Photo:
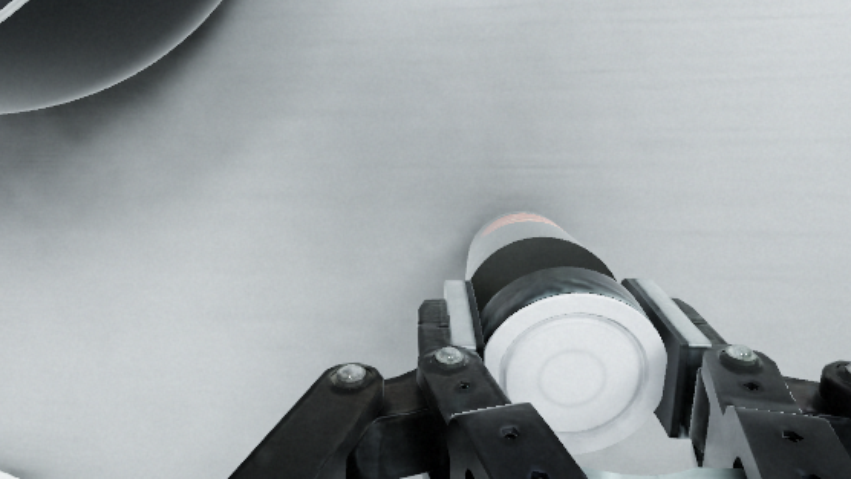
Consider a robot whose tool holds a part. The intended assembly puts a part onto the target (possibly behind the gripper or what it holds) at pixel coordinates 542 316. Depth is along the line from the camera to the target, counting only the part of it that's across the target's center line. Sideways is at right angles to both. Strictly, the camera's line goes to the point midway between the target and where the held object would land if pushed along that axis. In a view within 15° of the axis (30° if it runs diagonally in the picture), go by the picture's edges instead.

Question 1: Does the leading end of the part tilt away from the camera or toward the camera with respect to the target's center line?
Toward
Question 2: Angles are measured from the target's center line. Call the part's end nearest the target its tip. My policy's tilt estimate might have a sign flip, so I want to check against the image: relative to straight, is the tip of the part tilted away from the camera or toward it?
The tip is tilted toward the camera.
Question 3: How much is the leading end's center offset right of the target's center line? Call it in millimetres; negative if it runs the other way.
0.8
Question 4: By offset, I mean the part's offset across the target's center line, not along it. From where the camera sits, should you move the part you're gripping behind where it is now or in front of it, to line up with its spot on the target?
In front
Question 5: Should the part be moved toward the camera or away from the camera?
toward the camera
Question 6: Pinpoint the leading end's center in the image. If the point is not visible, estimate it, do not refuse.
(558, 345)
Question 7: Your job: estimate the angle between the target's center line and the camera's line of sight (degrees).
15°
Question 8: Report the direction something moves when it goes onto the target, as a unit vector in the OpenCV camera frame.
[0.14, -0.06, 0.99]
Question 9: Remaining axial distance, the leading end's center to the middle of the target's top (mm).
Hard to tell when looking along the axis: about 0 to 17 mm. A side view would settle it.
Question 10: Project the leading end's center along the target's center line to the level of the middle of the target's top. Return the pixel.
(552, 331)
